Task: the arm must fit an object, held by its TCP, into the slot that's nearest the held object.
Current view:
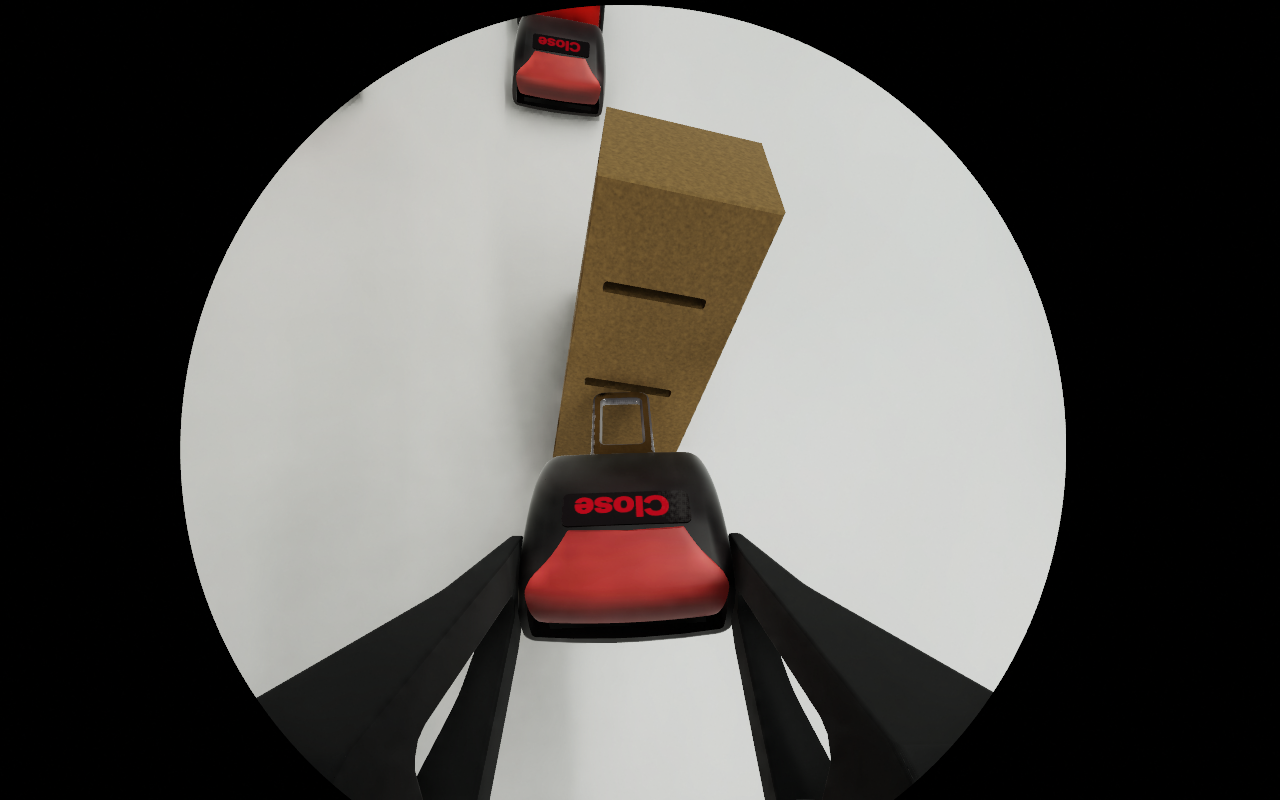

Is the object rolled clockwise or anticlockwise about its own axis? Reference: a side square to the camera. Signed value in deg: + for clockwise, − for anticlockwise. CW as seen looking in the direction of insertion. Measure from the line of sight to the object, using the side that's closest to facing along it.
0.5
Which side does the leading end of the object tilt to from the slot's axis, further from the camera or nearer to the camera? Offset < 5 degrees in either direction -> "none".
further
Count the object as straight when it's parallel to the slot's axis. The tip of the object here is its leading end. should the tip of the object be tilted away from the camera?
no
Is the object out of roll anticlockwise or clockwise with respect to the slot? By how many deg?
anticlockwise, 11.8 degrees
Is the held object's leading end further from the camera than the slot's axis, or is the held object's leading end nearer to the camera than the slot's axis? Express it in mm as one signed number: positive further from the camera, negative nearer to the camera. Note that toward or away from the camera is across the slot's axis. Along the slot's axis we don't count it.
1
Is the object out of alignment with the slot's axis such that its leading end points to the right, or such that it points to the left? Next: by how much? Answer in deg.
left, 2.8 degrees
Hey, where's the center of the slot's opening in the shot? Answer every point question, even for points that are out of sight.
(628, 387)
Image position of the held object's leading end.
(620, 394)
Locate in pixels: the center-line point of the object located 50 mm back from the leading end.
(624, 498)
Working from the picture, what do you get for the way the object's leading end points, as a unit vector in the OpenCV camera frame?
[-0.05, -0.60, 0.80]
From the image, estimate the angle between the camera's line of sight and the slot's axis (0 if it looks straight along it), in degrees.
46.9 degrees
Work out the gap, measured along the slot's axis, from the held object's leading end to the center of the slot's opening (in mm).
3 mm
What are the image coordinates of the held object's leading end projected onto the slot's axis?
(628, 392)
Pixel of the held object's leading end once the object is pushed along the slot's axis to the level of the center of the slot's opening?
(621, 389)
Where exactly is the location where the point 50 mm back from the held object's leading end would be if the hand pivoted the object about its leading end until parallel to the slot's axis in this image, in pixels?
(615, 518)
